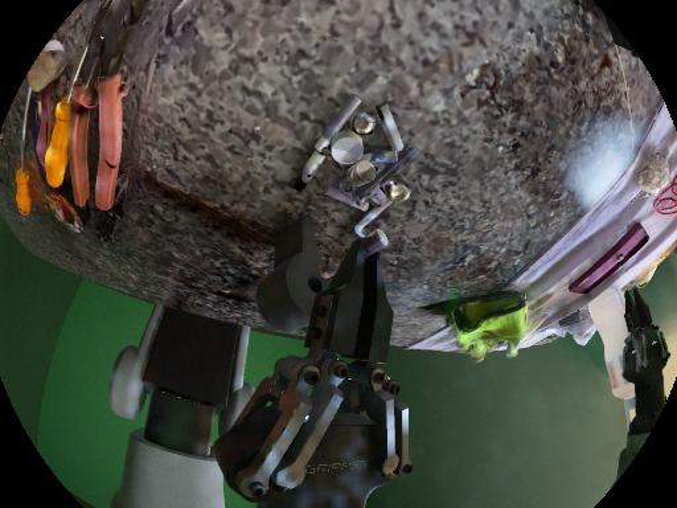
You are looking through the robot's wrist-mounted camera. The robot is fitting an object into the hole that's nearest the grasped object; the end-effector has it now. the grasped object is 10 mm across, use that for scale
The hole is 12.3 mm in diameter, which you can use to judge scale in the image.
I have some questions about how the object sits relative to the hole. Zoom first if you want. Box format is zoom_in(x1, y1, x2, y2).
zoom_in(250, 220, 390, 360)
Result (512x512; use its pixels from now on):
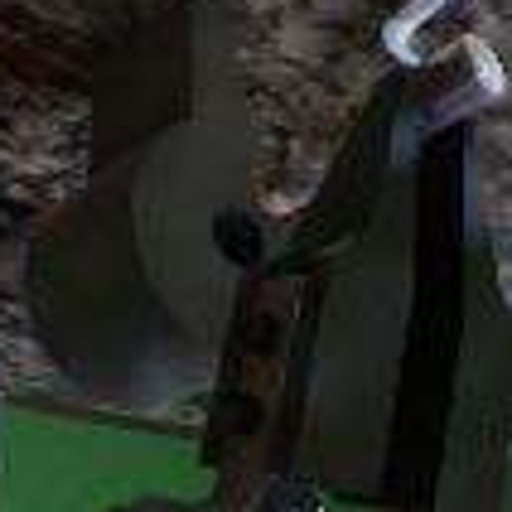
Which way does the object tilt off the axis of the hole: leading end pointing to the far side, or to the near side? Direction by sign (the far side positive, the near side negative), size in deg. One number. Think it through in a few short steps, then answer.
If it were straight, the object would be seen about 50° from end-on
It's seen about 51° from end-on
Its tail end leans 51 - 50 = 1° to the far side, so its leading end points to the near side
Final answer: -1
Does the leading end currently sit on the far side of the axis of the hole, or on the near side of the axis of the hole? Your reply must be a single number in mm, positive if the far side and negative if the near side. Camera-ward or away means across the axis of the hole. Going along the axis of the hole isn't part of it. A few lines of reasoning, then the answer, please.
Leading end at (268, 188), hole at (239, 237)
Gap along the axis ≈ 14.3 mm
Pushed straight in, it lands at (213, 219)
Its miss has a component of 13.4 px to the near side
Scale that way ≈ 3.84 px/mm
Offset = 13.4 / 3.84 = 3.5 mm
Final answer: -3.5
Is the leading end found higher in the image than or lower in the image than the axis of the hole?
Higher
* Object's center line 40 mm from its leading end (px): (460, 78)
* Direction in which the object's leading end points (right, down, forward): [-0.72, 0.43, 0.55]
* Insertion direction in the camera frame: [-0.70, 0.43, 0.57]
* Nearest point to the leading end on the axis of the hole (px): (293, 207)
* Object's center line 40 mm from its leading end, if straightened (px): (457, 78)
